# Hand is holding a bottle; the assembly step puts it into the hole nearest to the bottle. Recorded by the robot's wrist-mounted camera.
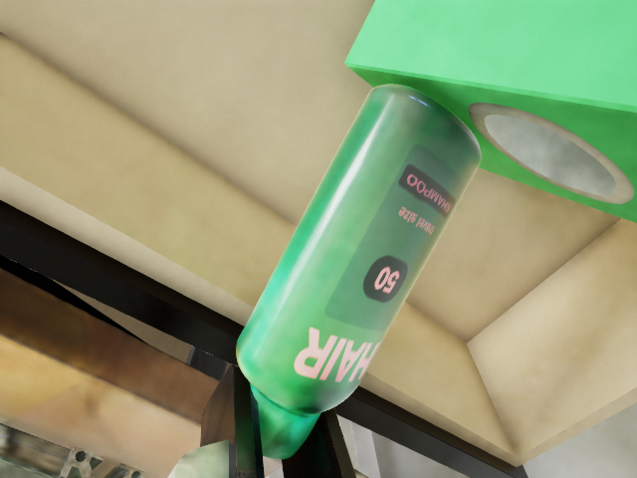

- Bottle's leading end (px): (432, 119)
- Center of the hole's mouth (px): (549, 158)
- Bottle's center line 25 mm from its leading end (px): (388, 202)
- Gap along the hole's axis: 3.3 mm
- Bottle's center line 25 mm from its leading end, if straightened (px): (386, 201)
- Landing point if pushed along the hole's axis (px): (439, 108)
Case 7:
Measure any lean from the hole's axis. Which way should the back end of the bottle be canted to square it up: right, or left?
It should be canted left.
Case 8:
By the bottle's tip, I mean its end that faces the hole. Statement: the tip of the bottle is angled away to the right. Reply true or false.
false
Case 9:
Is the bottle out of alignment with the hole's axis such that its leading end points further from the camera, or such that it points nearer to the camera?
Further
